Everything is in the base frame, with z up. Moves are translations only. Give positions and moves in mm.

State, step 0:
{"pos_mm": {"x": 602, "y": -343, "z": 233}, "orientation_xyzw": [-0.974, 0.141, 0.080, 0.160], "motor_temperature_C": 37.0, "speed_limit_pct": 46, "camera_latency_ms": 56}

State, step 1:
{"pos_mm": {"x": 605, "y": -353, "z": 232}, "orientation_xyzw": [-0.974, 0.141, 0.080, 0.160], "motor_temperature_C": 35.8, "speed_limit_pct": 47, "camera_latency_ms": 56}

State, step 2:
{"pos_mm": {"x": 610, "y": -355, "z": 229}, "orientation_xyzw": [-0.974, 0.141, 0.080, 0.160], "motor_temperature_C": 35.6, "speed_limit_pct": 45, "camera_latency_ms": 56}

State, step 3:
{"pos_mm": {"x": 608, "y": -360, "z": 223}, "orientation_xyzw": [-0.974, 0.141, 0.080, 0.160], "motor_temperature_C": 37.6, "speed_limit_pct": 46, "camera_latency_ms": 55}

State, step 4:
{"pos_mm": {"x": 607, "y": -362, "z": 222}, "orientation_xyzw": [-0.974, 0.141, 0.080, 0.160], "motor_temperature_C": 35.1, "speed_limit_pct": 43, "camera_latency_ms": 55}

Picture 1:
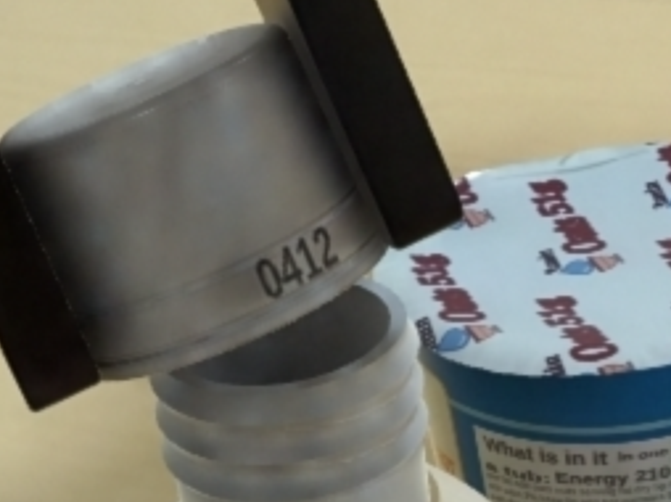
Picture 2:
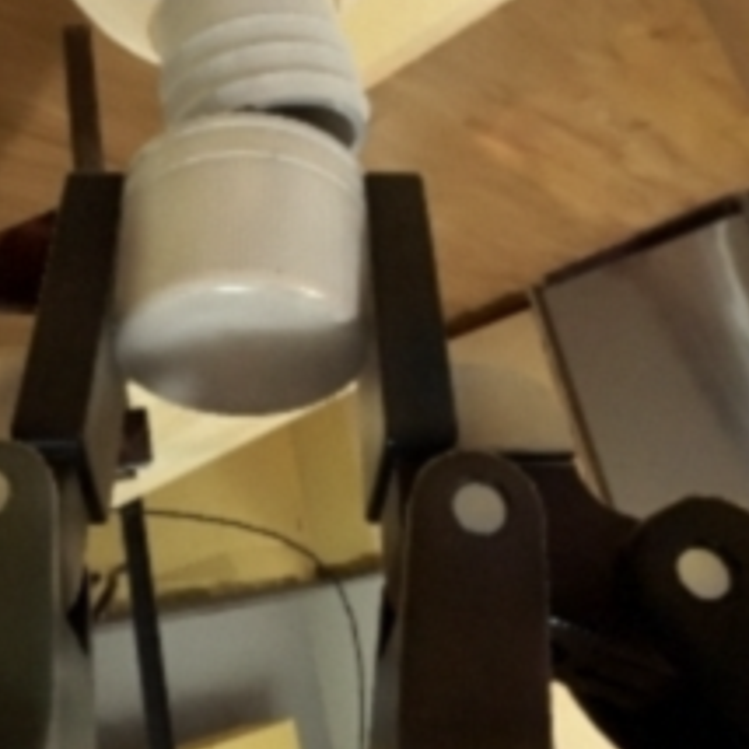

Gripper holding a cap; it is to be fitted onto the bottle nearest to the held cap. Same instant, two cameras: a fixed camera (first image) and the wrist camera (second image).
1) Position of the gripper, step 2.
{"x": 610, "y": -355, "z": 229}
